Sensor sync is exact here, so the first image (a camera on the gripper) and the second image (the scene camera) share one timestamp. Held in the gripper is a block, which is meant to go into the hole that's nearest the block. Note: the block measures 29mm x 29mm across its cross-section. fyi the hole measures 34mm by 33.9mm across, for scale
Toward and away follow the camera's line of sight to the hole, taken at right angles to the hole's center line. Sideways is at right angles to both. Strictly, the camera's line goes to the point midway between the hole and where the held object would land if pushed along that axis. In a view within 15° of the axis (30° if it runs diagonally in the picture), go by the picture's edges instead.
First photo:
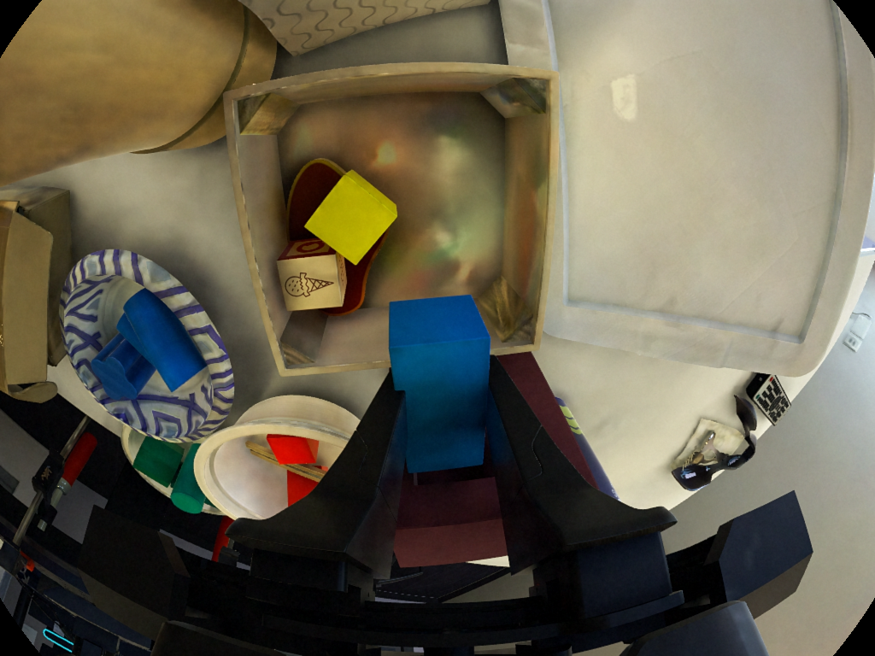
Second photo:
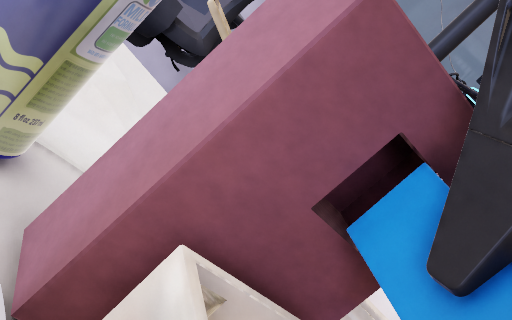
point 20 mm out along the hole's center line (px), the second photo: (416, 243)
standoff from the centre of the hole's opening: 8.2 mm
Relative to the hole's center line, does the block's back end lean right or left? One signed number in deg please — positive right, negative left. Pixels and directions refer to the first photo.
0
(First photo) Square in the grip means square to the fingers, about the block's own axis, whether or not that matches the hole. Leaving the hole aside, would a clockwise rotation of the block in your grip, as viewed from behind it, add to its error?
No
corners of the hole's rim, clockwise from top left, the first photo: (410, 425), (482, 418), (497, 476), (414, 485)
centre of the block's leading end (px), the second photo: (410, 221)
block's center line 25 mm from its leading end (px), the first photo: (438, 398)
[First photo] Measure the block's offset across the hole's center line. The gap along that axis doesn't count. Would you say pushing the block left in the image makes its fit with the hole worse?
Yes
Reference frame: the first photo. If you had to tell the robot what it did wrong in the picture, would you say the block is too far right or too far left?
I'd say it's too far left.
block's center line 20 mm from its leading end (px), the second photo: (445, 265)
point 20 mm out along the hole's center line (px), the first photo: (450, 418)
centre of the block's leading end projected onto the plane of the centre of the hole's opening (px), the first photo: (442, 454)
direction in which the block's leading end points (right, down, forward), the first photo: [0.04, 0.86, 0.51]
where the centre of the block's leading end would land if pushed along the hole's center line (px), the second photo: (398, 205)
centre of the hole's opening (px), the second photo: (386, 202)
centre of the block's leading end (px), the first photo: (441, 442)
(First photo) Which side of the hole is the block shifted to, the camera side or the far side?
The camera side, 2.3 mm.
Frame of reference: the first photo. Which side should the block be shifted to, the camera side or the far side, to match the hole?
The far side, 2.3 mm.
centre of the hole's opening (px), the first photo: (451, 450)
